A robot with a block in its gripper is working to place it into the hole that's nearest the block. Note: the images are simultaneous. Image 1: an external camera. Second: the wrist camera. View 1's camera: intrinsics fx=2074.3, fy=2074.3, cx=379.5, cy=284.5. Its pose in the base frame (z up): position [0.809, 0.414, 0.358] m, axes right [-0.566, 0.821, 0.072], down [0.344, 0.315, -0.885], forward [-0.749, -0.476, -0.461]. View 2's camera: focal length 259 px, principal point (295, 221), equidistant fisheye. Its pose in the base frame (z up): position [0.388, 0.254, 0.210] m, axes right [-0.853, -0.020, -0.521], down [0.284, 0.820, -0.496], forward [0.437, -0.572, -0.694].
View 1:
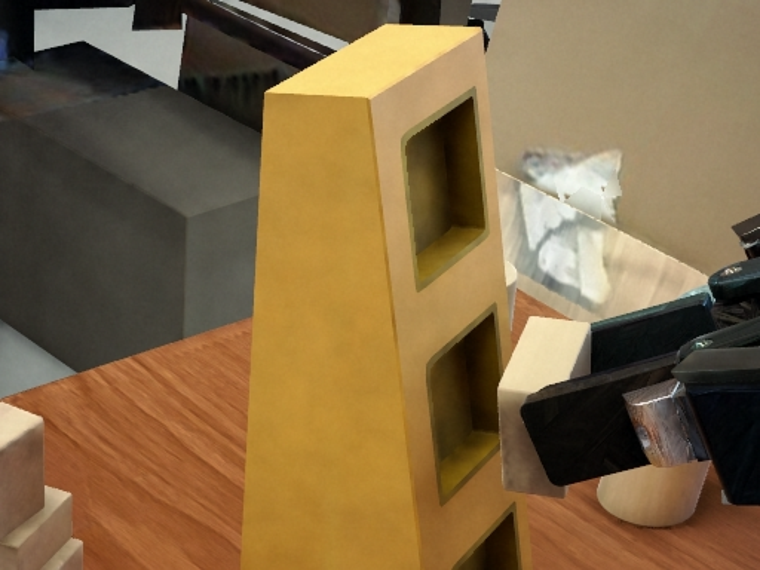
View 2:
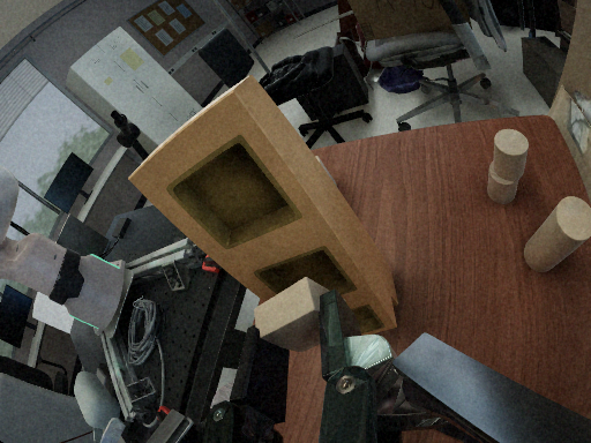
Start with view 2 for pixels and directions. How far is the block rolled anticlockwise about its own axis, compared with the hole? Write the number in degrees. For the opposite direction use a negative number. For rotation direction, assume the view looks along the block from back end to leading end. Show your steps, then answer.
Across its leading end, its midline runs from (275, 318) to (328, 288)
Matched to the hole, that would run from (271, 317) to (330, 290)
So it's rolled about 9° anticlockwise
Answer: 9
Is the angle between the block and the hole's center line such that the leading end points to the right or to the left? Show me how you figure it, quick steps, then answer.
Leading end at (300, 304)
10 mm back along its center line: (304, 325)
If it were straight, that would be at (299, 325)
The difference has a component of 4.9 px to the right
At about 2.46 px/mm, that's 4.9 / 2.46 = 2.0 mm
Its back end leans asin(2.0 / 10) = 12° that way, so its leading end points to the left
Answer: Left
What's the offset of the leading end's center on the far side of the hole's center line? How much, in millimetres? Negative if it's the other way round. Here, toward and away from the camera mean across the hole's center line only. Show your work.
View 2: leading end at (300, 304), hole at (306, 282)
View 1: leading end at (515, 402), hole at (468, 403)
Let g be the gap along the axis, d the offset away from view 2's camera, and s the offset to the right in view 2
s ≈ -2.6 mm
In view 2 it looks 10.0 mm out along the axis: 0.82 g + 0.57 d + 0.01 s = 10.0
In view 1 it looks -1.5 mm across the axis (down is positive): 1.0 d + 0.05 s = -1.5
Solving: g = 13.2 mm, d = -1.4 mm
Answer: -1.4
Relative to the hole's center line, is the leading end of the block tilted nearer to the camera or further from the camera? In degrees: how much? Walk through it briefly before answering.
If it were straight, the block would be seen about 60° from end-on
It's seen about 60° from end-on
Its back end leans 60 - 60 = 0°
Answer: 0 degrees
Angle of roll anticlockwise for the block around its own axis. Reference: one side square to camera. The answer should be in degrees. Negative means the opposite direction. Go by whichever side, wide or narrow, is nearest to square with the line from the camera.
34
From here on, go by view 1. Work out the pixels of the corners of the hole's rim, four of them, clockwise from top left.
(428, 367), (493, 311), (505, 436), (442, 498)
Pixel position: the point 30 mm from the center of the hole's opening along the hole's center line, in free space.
(586, 418)
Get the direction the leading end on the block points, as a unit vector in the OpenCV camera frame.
[-0.95, -0.10, 0.30]
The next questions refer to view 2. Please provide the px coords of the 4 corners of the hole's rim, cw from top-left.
(256, 273), (323, 249), (353, 289), (294, 305)
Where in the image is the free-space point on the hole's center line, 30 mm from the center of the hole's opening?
(305, 342)
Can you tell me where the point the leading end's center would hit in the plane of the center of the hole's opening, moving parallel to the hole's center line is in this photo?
(301, 280)
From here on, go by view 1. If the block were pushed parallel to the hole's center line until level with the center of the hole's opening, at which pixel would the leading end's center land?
(464, 396)
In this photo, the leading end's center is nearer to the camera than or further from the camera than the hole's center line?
Nearer
